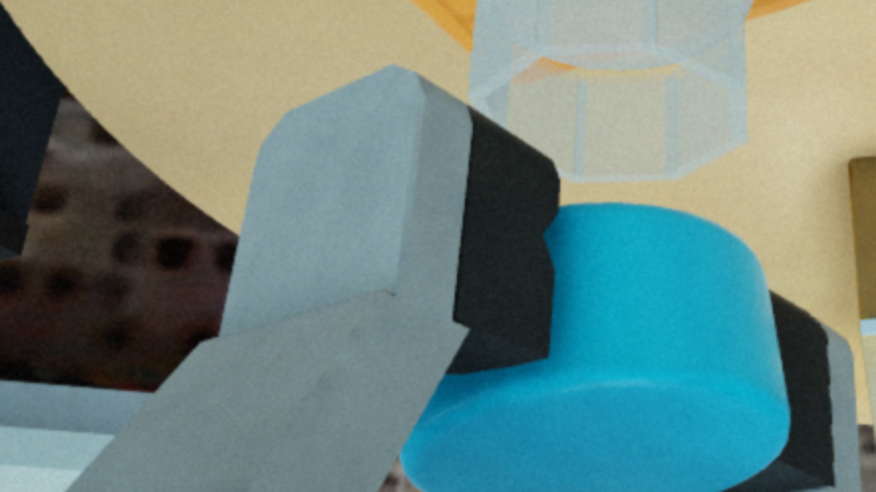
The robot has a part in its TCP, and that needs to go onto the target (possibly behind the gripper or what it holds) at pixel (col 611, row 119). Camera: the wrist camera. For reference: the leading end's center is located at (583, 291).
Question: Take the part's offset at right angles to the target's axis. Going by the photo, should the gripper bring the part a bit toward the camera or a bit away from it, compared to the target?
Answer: A bit toward the camera, 4 mm.
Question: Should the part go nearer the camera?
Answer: Yes
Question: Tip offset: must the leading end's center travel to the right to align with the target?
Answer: Yes
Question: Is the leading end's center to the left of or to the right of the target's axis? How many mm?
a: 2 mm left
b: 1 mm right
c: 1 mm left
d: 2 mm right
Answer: a
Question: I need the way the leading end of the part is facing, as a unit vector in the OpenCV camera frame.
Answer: [-0.09, -0.83, 0.56]
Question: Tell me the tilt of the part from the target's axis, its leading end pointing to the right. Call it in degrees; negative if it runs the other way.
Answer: -6
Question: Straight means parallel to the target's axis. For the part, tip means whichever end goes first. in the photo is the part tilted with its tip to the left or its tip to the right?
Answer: left
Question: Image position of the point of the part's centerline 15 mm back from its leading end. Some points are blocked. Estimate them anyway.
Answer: (597, 461)
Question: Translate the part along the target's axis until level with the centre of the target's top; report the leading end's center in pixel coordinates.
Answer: (589, 138)
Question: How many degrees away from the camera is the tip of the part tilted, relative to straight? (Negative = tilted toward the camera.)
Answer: 5°
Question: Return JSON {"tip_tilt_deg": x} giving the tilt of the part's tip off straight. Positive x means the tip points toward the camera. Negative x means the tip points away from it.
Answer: {"tip_tilt_deg": -5}
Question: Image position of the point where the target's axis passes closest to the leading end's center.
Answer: (606, 276)
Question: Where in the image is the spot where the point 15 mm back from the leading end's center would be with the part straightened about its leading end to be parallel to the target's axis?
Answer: (576, 467)
